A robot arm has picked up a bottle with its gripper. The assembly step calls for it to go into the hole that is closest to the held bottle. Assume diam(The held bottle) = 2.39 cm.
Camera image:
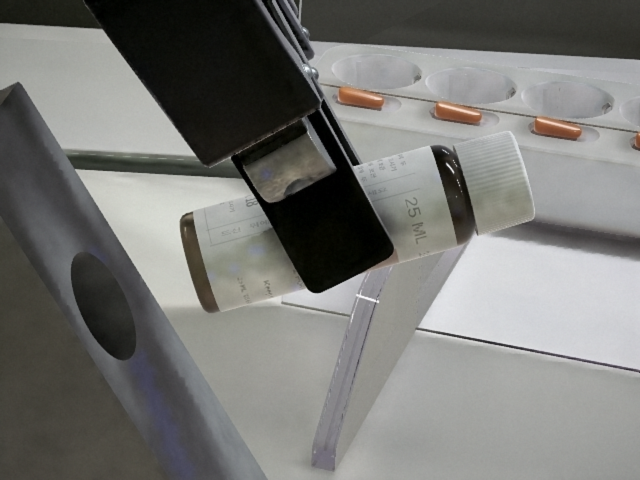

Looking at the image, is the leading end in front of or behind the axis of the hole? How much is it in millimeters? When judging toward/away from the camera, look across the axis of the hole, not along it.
6.2 mm behind
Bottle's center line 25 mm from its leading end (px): (297,236)
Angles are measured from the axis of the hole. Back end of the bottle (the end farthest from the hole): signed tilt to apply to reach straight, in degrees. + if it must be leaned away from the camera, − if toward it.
-16°
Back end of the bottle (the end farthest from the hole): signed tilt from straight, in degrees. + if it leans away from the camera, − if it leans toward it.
16°
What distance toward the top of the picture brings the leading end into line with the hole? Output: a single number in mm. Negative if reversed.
0.0
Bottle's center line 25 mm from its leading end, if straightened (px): (287,222)
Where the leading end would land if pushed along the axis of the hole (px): (113,301)
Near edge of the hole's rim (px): (81,316)
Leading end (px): (191,265)
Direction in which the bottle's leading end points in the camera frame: [-0.96, 0.27, 0.02]
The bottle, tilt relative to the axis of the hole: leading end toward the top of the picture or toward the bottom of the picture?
Up
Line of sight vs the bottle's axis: 85 degrees
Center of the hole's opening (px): (104,305)
